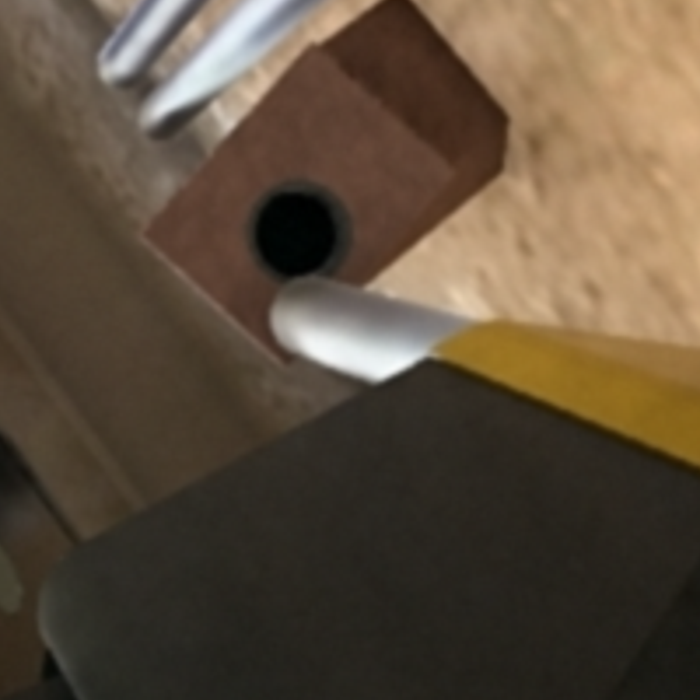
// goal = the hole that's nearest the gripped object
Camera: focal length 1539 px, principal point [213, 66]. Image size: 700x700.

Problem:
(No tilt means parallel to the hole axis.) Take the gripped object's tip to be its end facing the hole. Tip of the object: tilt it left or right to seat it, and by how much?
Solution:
Right by 19°
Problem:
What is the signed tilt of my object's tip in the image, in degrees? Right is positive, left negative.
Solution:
-19°
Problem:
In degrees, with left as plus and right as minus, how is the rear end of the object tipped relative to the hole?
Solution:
-19°
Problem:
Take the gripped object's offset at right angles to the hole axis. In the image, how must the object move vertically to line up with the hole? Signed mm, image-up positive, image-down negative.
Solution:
+11.9 mm
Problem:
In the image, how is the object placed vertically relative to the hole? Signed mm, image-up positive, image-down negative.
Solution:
-11.9 mm
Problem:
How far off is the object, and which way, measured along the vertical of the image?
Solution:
11.9 mm toward the bottom
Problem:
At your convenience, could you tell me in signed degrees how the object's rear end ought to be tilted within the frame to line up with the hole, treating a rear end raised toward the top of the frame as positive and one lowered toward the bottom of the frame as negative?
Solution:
+6°
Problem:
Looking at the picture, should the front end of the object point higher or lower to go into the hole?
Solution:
lower
